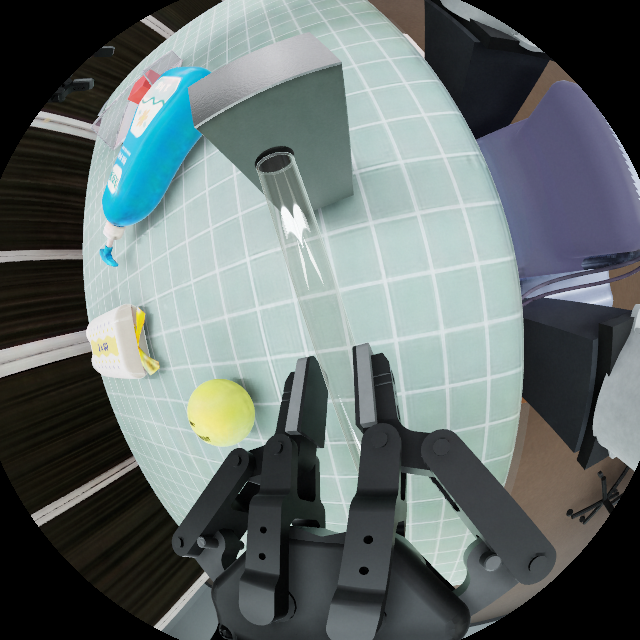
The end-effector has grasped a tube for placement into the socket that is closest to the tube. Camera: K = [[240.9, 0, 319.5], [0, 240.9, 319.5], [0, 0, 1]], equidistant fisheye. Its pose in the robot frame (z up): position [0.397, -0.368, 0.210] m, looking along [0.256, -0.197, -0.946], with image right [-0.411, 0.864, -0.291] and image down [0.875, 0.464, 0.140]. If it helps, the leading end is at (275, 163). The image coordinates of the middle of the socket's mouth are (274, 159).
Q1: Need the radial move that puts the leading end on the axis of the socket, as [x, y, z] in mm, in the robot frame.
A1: [0.1, -0.1, -1.6]
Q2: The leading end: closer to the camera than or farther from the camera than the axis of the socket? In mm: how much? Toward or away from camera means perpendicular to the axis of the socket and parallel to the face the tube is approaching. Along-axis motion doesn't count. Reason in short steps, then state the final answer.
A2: Leading end at (275, 163), socket at (274, 159)
Gap along the axis ≈ 3.3 mm
Pushed straight in, it lands at (273, 158)
Its miss has a component of 1.8 px closer to the camera
Scale that way ≈ 1.15 px/mm
Offset = 1.8 / 1.15 = 1.6 mm
=> closer, 1.6 mm
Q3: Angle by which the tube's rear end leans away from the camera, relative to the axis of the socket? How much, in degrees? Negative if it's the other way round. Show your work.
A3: Leading end at (275, 163)
50 mm back along its center line: (305, 254)
If it were straight, that would be at (310, 250)
The difference has a component of 2.5 px farther from the camera
At about 0.56 px/mm, that's 2.5 / 0.56 = 4.5 mm
Its rear end leans asin(4.5 / 50) = 5° that way, so its leading end points closer to the camera
=> 5
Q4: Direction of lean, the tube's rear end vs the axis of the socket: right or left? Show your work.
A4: Leading end at (275, 163)
50 mm back along its center line: (305, 254)
If it were straight, that would be at (310, 250)
The difference has a component of 6.5 px left
At about 2.29 px/mm, that's 6.5 / 2.29 = 2.8 mm
Its rear end leans asin(2.8 / 50) = 3° that way, so its leading end points right
=> left
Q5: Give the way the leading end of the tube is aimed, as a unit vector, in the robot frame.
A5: [-0.73, -0.68, 0.07]
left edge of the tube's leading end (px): (256, 170)
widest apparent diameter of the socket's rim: 41 px
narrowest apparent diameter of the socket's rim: 23 px
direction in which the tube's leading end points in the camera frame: [-0.31, -0.94, -0.12]
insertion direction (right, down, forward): [-0.36, -0.93, -0.03]
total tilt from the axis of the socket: 6 deg
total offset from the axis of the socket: 1.6 mm
